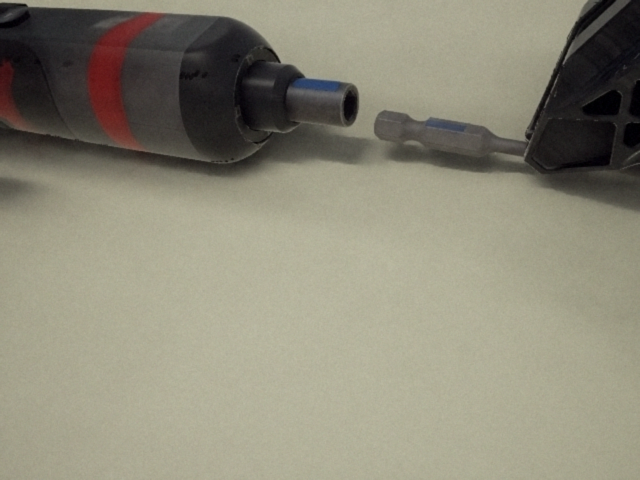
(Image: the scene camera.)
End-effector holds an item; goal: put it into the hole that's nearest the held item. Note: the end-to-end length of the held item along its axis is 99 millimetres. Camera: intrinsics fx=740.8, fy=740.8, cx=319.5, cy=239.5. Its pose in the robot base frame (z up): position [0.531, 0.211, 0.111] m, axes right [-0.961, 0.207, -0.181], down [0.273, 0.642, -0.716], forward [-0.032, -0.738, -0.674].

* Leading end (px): (377, 124)
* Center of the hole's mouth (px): (350, 105)
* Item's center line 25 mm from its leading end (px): (480, 141)
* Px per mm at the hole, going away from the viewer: 1.8
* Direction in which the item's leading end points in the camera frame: [-0.91, -0.22, 0.36]
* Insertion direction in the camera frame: [-0.89, -0.18, 0.43]
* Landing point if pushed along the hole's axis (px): (360, 122)
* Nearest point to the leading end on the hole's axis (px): (368, 107)
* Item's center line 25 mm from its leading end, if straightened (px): (480, 136)

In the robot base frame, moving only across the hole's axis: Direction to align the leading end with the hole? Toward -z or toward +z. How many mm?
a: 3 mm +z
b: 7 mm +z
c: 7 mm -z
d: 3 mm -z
b

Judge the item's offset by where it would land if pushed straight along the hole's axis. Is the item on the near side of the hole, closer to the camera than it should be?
No

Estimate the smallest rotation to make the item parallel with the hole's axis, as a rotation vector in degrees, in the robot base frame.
[3, 3, -1]

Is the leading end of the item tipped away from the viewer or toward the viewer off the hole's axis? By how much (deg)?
4° toward

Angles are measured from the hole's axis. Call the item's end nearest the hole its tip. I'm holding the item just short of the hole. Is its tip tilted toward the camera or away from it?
Toward the camera.

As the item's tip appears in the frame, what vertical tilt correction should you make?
Tip tilted down

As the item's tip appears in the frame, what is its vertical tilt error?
Tip tilted up

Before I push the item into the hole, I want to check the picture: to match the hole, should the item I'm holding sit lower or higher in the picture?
higher

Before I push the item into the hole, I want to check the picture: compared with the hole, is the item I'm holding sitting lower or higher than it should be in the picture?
lower

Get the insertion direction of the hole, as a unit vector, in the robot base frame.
[0.79, -0.61, 0.00]
